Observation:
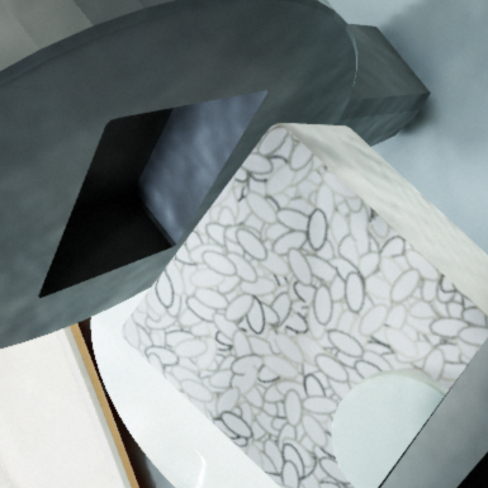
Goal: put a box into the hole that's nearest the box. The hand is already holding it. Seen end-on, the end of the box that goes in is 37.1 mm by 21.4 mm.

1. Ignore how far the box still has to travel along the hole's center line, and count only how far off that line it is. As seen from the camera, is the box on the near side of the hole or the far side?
far
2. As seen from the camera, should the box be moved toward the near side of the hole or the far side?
near
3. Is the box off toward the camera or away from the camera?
away from the camera
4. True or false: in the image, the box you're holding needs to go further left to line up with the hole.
True
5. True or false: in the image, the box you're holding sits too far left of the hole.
False
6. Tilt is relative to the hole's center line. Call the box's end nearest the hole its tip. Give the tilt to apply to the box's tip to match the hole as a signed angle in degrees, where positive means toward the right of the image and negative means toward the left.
+8°
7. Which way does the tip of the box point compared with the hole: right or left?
Left
